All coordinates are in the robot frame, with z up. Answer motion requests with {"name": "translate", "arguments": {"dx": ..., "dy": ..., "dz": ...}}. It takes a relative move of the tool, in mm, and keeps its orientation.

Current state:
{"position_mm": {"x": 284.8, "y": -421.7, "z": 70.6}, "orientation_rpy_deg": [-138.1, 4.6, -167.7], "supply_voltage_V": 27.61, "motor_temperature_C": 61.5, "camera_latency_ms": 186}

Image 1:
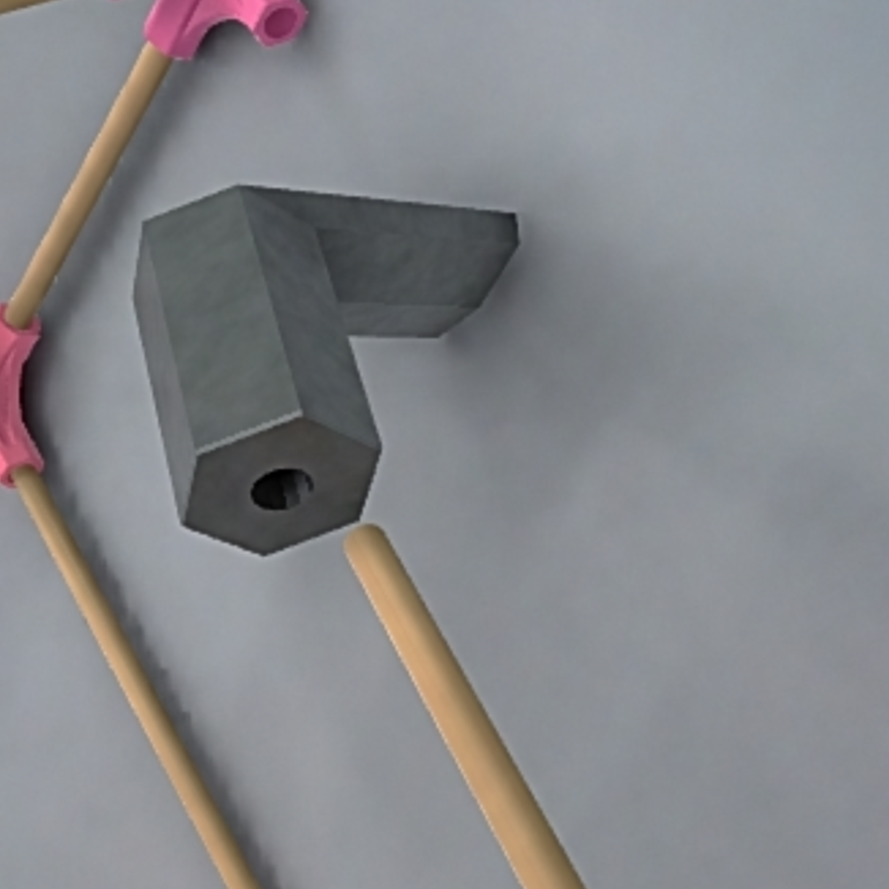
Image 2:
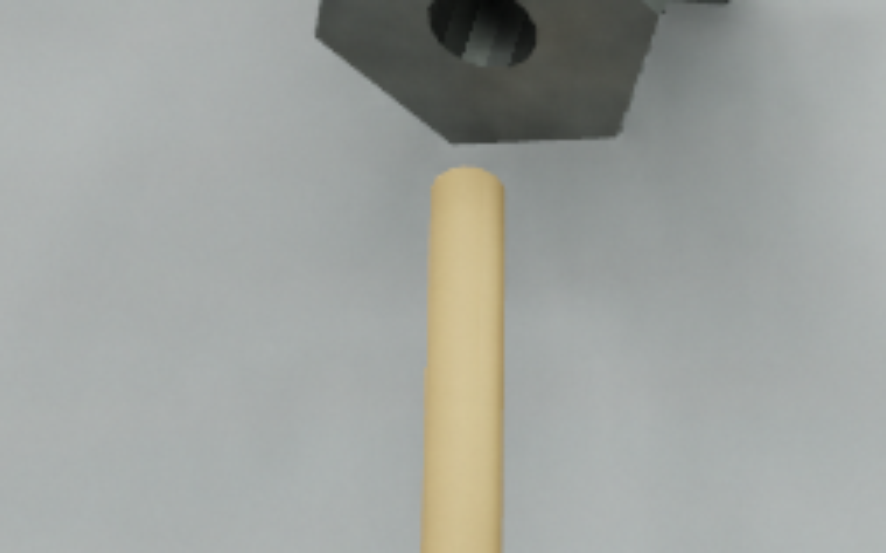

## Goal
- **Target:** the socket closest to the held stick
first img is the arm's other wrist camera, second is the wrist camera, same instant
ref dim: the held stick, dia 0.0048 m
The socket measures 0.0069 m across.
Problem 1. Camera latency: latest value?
186 ms
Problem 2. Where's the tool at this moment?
{"x": 284.8, "y": -421.7, "z": 70.6}
